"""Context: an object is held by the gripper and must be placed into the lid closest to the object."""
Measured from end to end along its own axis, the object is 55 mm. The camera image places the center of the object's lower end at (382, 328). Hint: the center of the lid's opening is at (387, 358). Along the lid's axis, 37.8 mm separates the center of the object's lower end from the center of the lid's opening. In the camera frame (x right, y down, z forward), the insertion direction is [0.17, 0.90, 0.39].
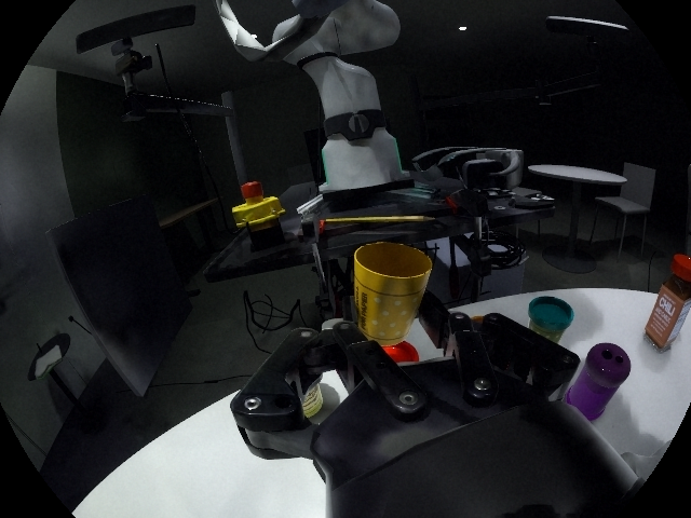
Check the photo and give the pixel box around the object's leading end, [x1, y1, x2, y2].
[355, 312, 408, 347]
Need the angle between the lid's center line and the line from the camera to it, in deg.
44 degrees
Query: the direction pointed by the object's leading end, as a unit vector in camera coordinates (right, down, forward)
[-0.05, 0.89, 0.45]
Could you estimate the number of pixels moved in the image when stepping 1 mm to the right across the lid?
1.2
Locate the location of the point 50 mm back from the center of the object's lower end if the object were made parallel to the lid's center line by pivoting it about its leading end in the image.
(373, 264)
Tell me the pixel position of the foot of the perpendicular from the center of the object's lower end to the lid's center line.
(383, 323)
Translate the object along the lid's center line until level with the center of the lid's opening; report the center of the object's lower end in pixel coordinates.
(386, 364)
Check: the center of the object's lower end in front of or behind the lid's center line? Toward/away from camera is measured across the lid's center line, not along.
in front
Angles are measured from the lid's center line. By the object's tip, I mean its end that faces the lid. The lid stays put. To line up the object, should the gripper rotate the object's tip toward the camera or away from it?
Rotate the tip 3° toward the camera.
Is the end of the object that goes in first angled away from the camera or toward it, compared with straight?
away
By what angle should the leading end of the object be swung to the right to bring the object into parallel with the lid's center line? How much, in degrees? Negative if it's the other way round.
13
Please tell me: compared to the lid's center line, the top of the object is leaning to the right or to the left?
right
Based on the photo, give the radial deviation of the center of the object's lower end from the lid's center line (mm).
6.1 mm
